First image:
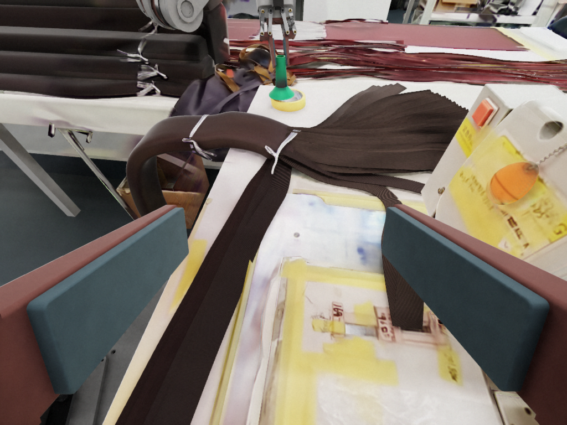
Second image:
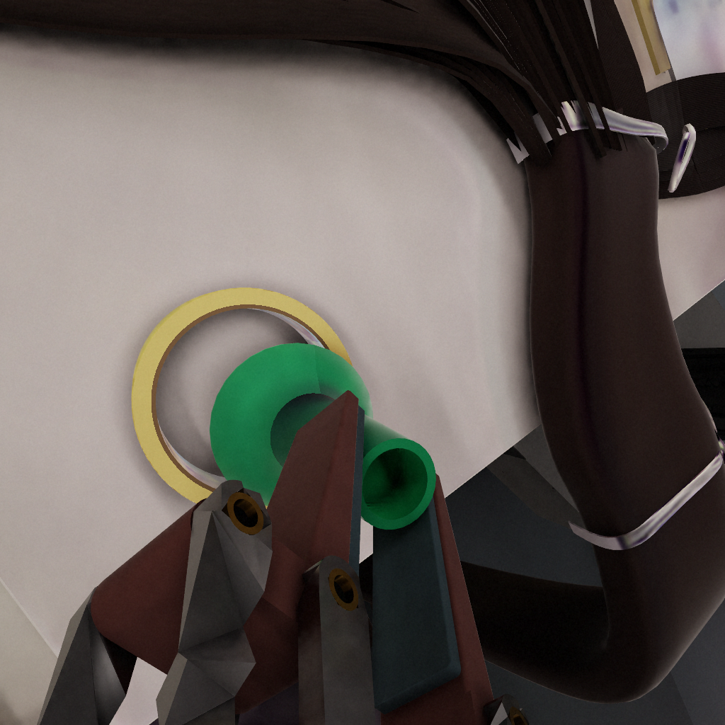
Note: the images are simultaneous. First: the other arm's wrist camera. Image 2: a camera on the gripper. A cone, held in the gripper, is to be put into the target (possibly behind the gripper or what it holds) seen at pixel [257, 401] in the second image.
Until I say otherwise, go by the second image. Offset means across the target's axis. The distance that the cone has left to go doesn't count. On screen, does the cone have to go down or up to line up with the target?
Up
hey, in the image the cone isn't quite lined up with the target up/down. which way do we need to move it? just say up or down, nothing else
up
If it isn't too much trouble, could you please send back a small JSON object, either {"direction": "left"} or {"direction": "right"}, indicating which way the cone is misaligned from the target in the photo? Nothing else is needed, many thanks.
{"direction": "right"}
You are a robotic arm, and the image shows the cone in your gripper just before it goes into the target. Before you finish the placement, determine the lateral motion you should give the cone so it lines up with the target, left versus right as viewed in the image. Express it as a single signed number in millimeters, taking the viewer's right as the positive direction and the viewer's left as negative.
-15.2 mm
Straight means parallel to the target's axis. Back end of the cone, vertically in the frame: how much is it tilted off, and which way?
3°, down
